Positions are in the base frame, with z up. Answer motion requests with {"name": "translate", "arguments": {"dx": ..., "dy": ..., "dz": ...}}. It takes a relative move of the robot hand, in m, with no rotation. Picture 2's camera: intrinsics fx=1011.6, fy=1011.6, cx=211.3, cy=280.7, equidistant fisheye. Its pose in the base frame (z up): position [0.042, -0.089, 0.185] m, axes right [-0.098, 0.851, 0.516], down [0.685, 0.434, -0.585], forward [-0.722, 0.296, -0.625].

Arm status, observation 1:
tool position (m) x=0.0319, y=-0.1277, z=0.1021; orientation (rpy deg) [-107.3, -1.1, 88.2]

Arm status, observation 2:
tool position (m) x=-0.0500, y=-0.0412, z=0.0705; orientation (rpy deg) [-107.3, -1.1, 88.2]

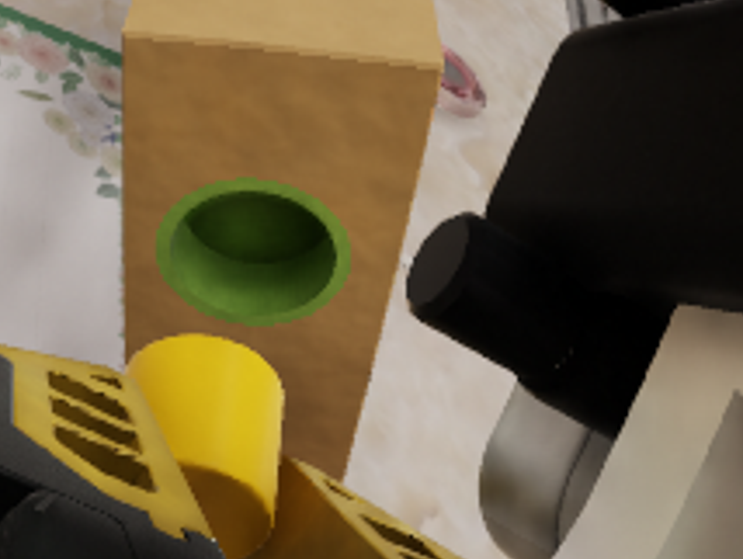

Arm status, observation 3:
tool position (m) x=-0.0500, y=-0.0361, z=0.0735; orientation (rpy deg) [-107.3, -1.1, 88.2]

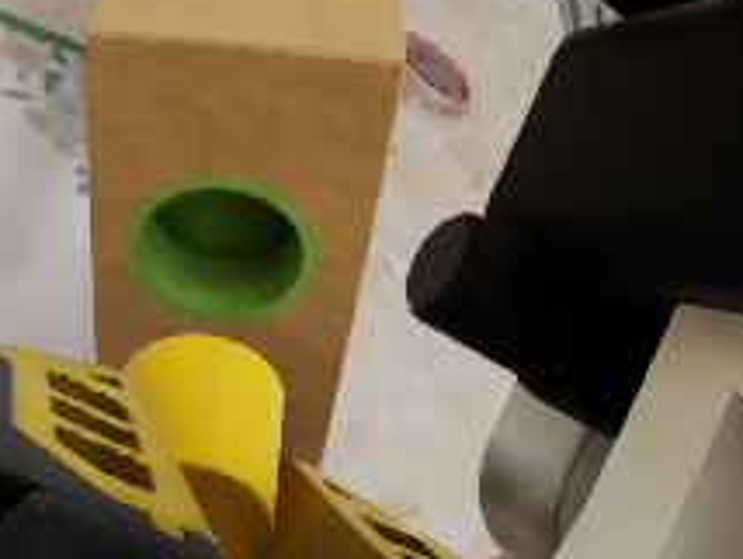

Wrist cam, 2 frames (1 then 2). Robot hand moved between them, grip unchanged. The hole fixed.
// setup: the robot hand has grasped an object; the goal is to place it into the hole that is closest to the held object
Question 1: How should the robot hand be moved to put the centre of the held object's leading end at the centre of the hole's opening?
{"name": "translate", "arguments": {"dx": -0.0357, "dy": 0.0011, "dz": -0.0026}}

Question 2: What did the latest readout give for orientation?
[-107.3, -1.1, 88.2]

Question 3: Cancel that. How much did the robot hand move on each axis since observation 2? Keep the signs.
x=0.0000, y=0.0051, z=0.0030
